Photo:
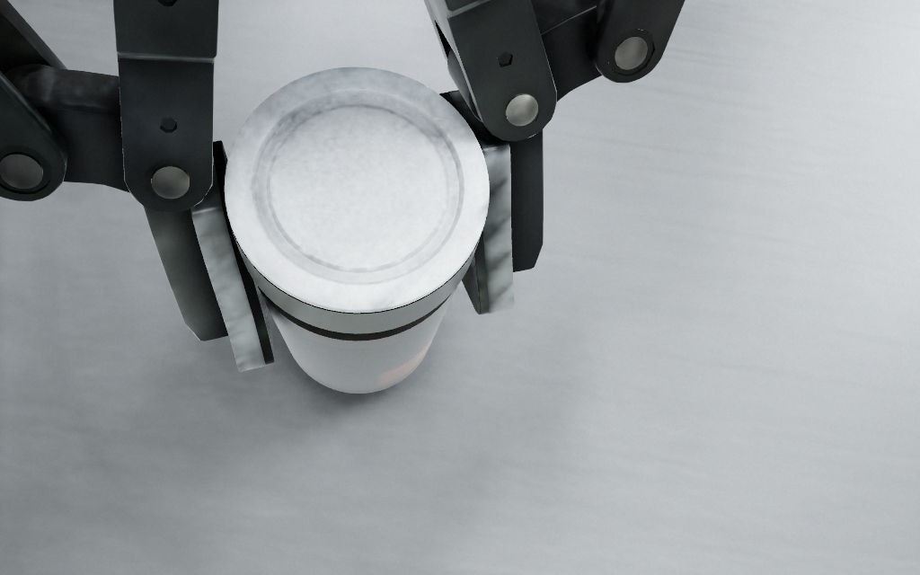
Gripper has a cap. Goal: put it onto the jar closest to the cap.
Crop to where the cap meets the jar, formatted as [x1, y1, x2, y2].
[150, 40, 530, 420]
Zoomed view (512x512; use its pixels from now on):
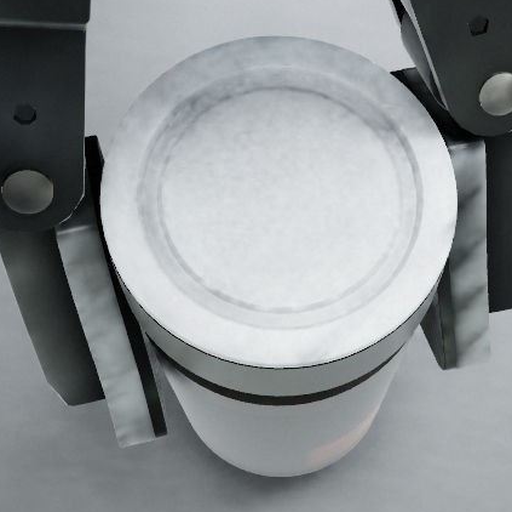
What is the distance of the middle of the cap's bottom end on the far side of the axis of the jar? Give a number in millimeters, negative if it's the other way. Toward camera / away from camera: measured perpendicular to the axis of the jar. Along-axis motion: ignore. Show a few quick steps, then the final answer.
Leading end at (281, 235), jar at (279, 251)
Gap along the axis ≈ 8.2 mm
Pushed straight on, it lands at (281, 254)
Its miss has a component of 3.0 px to the near side
Scale that way ≈ 7.45 px/mm
Offset = 3.0 / 7.45 = 0.4 mm
So: -0.4
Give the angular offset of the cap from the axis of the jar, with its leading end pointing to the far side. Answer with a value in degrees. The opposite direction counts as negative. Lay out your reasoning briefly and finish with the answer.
If it were straight, the cap would be seen about 17° from end-on
It's seen about 22° from end-on
Its tail end leans 22 - 17 = 5° to the far side, so its leading end points to the near side
So: -5
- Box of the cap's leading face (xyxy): [113, 87, 443, 395]
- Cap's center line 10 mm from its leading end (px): (281, 203)
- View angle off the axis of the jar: 16°
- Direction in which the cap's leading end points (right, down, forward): [-0.11, 0.29, 0.95]
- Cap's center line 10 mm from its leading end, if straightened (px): (280, 210)
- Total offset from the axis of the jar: 0.5 mm
